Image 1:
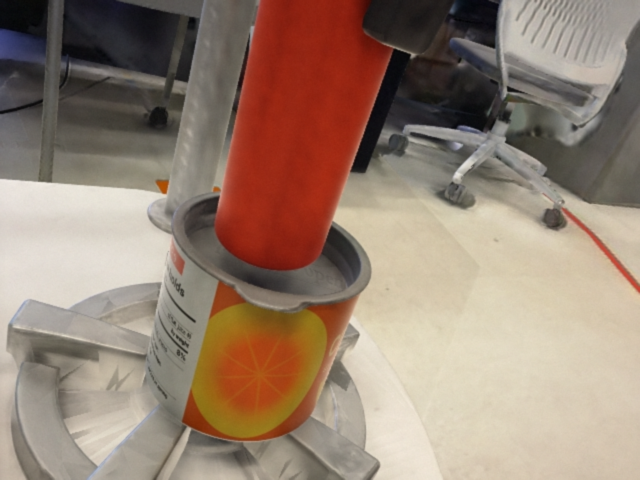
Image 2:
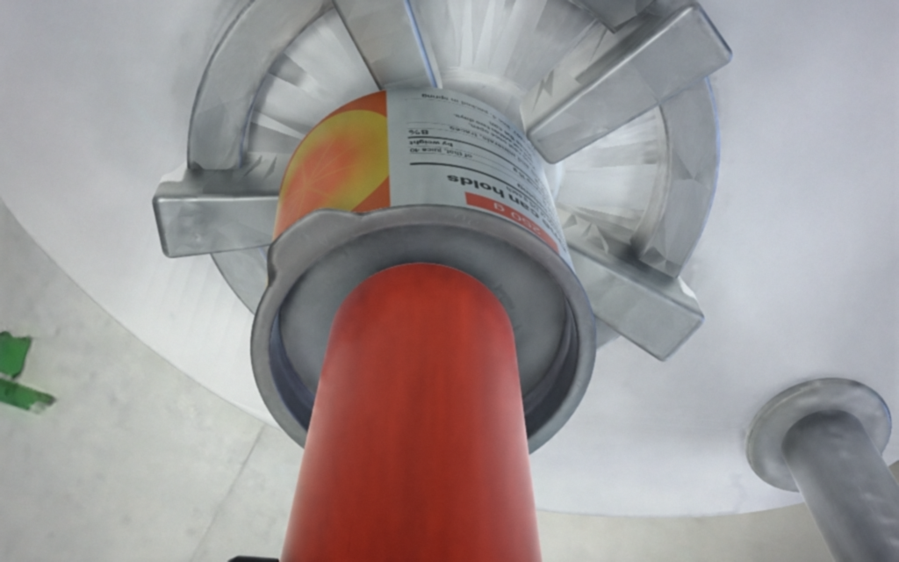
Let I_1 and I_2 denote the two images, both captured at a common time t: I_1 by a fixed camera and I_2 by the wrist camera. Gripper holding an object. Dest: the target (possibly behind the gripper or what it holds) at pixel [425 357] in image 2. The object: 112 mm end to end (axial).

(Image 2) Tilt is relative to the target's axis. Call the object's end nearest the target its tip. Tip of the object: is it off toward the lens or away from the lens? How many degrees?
Away from the lens, 7.1°

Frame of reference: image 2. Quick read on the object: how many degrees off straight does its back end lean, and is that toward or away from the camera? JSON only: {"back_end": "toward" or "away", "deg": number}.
{"back_end": "toward", "deg": 7.1}

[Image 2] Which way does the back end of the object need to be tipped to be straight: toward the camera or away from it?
The back end needs to be tipped away from the camera.

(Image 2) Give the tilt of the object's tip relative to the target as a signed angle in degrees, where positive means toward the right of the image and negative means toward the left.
+2.1°

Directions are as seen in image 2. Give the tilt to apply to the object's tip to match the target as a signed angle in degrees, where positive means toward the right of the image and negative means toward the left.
-2.1°

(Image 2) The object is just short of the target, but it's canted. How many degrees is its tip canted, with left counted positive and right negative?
-2.1°

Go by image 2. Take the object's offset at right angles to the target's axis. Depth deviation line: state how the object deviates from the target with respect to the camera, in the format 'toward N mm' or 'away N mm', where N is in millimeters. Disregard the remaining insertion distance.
toward 5.4 mm
